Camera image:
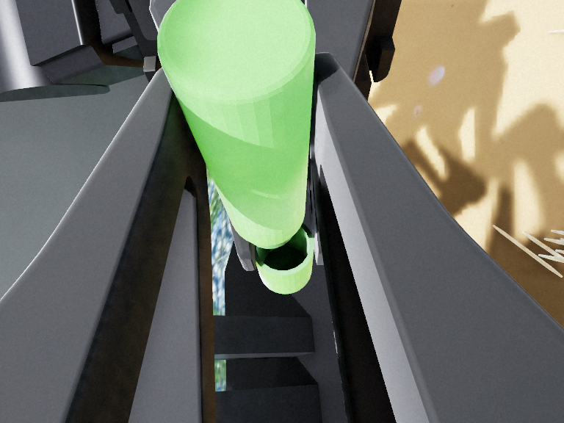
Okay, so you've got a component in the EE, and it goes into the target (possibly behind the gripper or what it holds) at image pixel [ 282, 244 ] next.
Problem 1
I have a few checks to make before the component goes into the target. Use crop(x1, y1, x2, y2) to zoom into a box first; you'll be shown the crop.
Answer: crop(130, 80, 370, 320)
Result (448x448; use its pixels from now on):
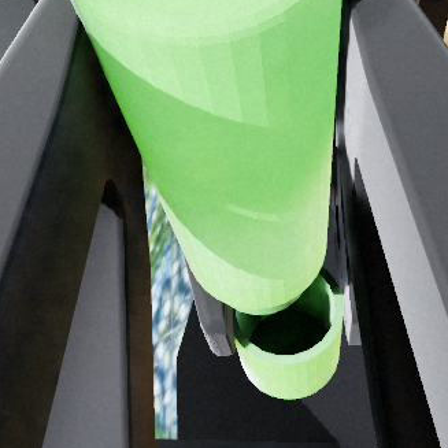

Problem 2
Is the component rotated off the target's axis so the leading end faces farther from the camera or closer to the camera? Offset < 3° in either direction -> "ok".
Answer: Farther

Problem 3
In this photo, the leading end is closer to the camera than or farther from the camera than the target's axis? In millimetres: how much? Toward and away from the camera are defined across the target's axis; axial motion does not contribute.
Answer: 1.8 mm farther

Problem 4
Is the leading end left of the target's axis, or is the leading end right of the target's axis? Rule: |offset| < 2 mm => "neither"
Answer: Left

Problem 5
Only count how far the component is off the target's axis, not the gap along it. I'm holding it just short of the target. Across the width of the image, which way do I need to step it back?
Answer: To the right.

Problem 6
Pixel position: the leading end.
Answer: (260, 266)

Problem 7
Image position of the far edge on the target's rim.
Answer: (279, 261)

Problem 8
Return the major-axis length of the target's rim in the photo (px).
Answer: 99

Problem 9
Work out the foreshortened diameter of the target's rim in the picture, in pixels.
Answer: 92

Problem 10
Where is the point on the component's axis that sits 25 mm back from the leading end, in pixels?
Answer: (247, 195)

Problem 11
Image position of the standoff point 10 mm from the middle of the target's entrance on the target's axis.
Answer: (282, 284)

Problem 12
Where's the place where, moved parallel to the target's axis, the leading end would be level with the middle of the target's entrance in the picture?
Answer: (265, 299)

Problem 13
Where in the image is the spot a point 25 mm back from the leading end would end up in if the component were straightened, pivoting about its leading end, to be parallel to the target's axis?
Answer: (246, 182)
